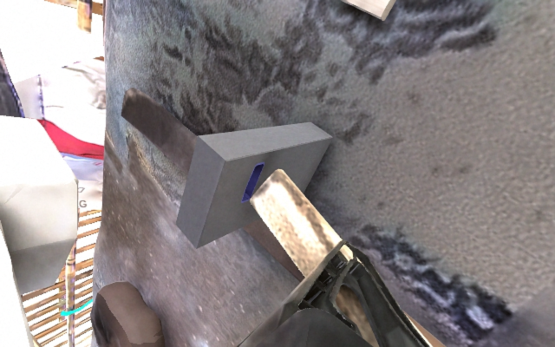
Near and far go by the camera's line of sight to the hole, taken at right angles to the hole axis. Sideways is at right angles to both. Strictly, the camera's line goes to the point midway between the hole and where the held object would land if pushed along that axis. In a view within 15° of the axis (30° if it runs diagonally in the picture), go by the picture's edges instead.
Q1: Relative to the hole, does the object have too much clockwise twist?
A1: Yes.
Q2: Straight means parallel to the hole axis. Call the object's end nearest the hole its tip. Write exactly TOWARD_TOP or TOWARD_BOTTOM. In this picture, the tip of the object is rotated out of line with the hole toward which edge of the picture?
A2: TOWARD_TOP
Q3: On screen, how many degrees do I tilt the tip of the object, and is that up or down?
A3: 10°, down
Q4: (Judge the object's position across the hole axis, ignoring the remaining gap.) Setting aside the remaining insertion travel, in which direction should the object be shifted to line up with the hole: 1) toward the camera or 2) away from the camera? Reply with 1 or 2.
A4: 2
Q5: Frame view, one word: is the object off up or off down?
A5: up
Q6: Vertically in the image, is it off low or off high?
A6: High
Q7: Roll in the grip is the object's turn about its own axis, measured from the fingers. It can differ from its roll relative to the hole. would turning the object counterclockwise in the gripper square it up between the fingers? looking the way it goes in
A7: yes
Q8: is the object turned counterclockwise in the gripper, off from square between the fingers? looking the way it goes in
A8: no
